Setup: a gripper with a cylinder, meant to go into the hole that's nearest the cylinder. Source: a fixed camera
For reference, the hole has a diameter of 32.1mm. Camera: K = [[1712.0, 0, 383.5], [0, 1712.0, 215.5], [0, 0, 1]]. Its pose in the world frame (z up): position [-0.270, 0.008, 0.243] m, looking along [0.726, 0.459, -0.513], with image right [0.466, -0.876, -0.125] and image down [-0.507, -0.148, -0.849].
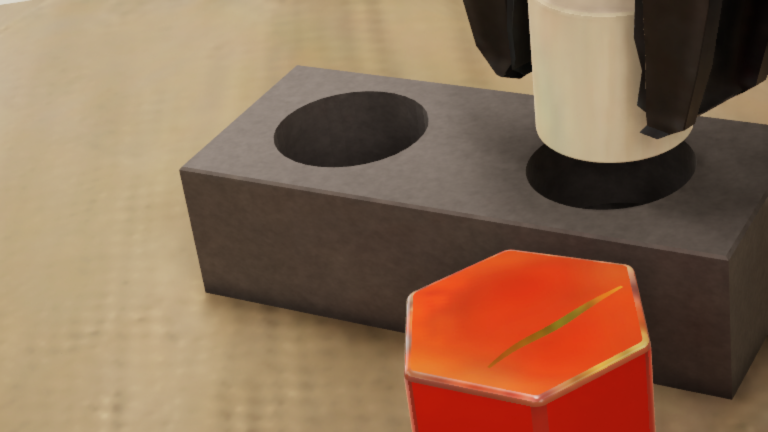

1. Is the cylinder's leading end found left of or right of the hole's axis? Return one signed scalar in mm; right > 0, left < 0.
1.2
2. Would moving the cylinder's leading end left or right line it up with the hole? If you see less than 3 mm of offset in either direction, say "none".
none
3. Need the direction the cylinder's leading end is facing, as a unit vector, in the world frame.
[0.01, 0.03, -1.00]
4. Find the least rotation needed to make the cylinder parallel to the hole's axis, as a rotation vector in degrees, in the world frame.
[-2, 0, 0]
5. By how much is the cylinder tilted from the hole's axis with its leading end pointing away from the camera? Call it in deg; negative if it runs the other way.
1.1
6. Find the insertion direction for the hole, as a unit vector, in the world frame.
[0.00, 0.00, -1.00]
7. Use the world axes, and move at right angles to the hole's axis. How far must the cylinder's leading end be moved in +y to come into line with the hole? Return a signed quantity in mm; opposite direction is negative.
0.7
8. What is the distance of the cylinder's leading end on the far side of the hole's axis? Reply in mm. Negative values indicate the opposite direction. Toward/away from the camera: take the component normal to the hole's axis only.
1.2
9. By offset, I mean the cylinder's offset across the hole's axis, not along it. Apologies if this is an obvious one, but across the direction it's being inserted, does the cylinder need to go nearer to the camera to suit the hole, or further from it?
nearer
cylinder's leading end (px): (614, 123)
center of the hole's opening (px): (610, 165)
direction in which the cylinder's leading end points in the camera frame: [0.10, 0.84, 0.53]
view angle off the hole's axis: 60.0 degrees
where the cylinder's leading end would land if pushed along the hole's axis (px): (616, 161)
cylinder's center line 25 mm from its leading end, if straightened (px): (606, 1)
